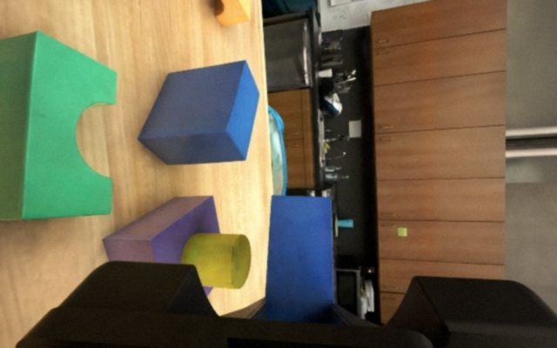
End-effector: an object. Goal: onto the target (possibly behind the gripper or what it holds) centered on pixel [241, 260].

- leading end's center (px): [272, 262]
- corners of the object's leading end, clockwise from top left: [270, 193], [279, 218], [274, 315], [261, 338]
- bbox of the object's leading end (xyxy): [261, 193, 279, 338]
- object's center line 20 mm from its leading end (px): [301, 263]
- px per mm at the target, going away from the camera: 0.5
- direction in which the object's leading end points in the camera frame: [-1.00, -0.02, 0.08]
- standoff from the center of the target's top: 25 mm
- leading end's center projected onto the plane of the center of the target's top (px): [239, 260]

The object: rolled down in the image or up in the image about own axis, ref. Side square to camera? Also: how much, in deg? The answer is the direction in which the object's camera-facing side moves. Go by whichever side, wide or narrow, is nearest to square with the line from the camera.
1.9 deg up

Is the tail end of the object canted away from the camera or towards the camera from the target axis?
away

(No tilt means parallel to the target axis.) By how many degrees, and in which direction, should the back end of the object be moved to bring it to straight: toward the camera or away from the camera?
12.1°, toward the camera

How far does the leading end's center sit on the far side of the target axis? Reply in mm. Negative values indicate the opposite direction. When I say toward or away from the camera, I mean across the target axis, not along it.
-4

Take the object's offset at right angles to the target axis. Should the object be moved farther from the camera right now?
Yes

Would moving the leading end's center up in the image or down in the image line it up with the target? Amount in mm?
0 mm
